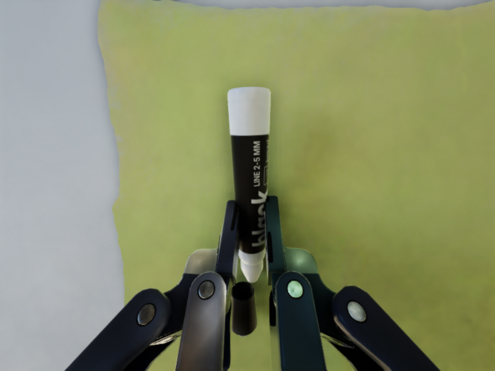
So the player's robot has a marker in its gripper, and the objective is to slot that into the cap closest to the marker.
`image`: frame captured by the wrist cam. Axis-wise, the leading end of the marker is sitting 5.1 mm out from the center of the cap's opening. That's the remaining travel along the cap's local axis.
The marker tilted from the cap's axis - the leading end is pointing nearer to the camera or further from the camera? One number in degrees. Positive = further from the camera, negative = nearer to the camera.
10.9
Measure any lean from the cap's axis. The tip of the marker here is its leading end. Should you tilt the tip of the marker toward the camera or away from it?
toward
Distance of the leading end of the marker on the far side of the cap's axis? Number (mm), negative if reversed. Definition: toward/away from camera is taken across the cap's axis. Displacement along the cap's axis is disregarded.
5
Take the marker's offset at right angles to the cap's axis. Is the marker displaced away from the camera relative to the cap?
Yes
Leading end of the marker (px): (252, 277)
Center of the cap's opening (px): (242, 290)
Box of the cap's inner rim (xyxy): [231, 282, 254, 300]
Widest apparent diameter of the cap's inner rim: 23 px
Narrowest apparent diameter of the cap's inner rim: 18 px
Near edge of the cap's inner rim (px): (242, 300)
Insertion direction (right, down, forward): [0.01, 0.98, 0.18]
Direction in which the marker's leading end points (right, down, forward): [0.02, 0.93, 0.36]
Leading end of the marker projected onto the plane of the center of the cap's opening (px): (252, 284)
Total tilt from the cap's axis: 11.0 deg
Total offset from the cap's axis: 8 mm
